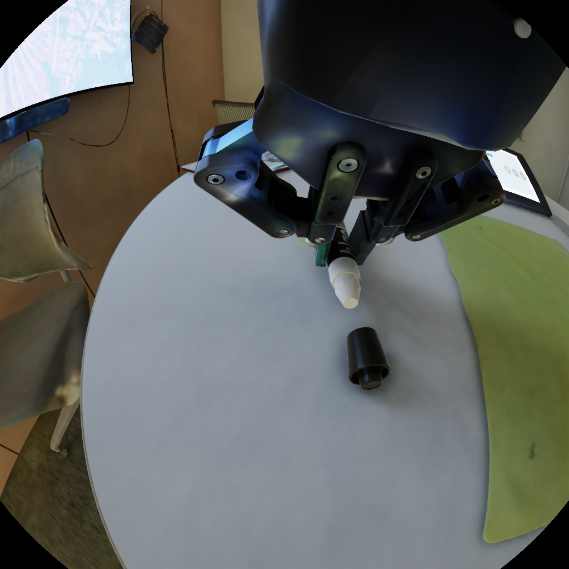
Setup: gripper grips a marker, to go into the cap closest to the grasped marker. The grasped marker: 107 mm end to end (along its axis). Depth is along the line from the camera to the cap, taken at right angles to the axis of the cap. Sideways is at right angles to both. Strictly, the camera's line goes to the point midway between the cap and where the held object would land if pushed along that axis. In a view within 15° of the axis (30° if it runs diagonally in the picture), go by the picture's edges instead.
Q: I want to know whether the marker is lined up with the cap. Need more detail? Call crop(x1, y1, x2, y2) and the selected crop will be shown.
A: crop(290, 240, 430, 380)
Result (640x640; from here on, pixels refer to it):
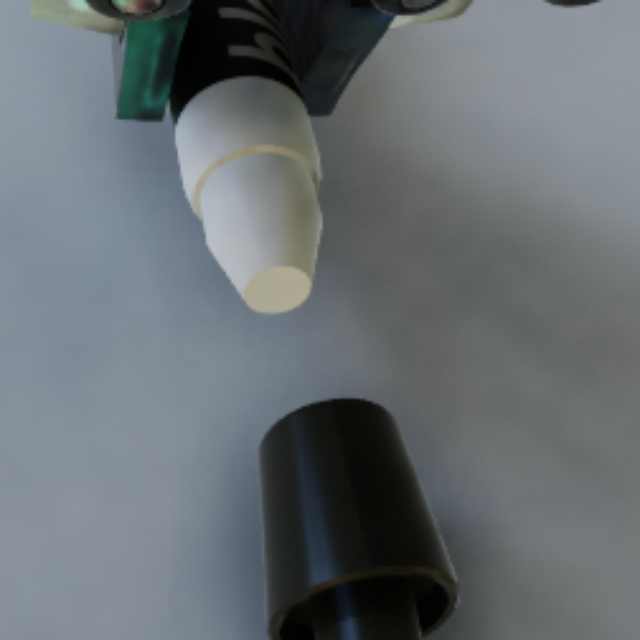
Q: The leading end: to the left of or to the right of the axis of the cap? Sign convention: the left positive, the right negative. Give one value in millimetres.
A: +1.7
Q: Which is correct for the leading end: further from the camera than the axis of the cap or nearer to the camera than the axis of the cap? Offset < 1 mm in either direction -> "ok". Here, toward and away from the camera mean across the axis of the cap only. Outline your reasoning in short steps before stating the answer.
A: Leading end at (277, 290), cap at (327, 442)
Gap along the axis ≈ 15.9 mm
Pushed straight in, it lands at (302, 398)
Its miss has a component of 49.2 px nearer to the camera
Scale that way ≈ 5.37 px/mm
Offset = 49.2 / 5.37 = 9.2 mm
Answer: Nearer
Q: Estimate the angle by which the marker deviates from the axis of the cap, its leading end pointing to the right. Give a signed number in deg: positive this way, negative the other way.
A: -1
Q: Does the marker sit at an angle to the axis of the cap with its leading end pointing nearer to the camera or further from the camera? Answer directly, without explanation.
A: Further
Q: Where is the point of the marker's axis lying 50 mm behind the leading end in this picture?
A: (219, 37)
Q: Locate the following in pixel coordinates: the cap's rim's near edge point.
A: (319, 404)
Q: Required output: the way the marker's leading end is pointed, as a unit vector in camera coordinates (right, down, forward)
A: [-0.03, 0.69, -0.73]
